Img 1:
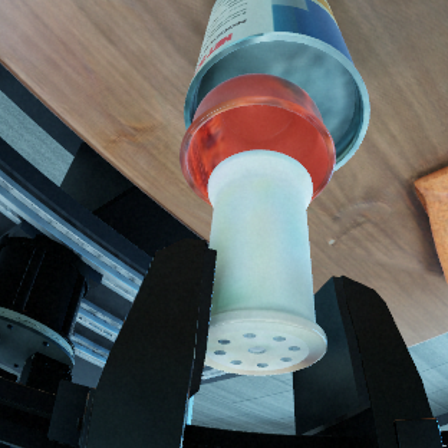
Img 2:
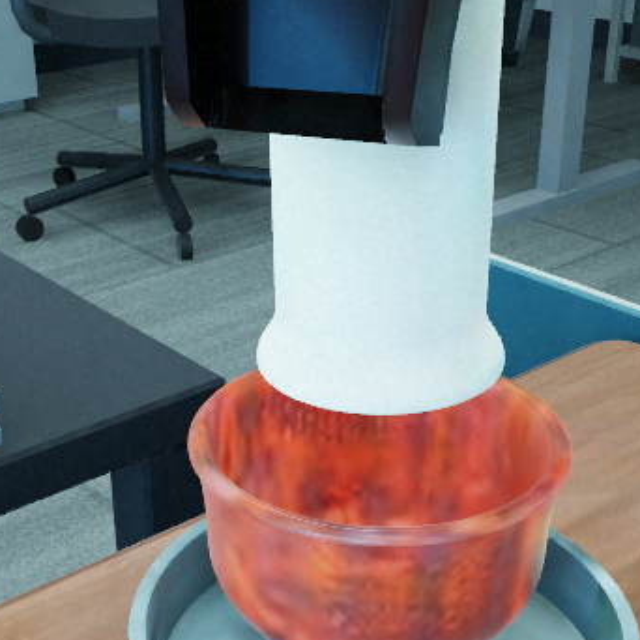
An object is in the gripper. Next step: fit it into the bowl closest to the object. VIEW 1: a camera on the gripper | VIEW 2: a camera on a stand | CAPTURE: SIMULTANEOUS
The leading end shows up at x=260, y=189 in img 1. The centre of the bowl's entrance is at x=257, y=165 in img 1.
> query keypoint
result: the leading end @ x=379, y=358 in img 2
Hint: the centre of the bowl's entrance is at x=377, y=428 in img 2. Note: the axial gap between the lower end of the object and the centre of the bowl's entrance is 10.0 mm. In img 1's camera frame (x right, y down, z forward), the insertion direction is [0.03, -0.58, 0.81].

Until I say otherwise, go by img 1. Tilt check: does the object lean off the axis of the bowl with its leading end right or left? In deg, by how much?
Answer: right, 1°

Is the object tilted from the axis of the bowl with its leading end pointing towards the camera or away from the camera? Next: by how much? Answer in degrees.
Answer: towards, 1°

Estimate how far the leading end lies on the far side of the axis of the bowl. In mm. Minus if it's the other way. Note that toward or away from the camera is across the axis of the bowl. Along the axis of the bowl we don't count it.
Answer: 0.1

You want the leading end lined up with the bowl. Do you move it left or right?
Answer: left

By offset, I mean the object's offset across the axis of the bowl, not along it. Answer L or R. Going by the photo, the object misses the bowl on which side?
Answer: R
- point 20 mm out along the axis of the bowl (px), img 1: x=257, y=215
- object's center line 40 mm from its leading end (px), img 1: x=257, y=315
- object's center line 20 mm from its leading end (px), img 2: x=381, y=198
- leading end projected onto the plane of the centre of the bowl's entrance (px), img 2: x=377, y=431
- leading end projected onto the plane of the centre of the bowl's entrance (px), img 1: x=260, y=166
